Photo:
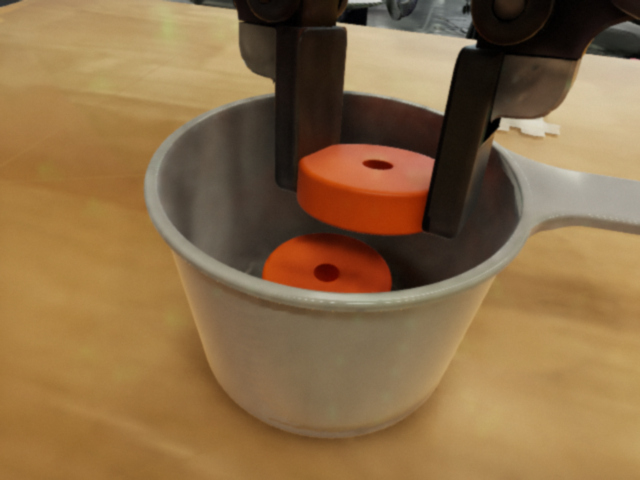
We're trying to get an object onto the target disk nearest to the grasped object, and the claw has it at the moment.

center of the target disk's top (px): (327, 272)
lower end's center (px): (370, 203)
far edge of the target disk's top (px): (333, 231)
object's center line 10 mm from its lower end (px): (376, 164)
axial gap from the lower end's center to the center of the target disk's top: 2.50 cm
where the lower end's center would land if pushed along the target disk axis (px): (360, 274)

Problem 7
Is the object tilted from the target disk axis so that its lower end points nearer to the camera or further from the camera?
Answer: nearer

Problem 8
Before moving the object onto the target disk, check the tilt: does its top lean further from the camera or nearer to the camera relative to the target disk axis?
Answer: further
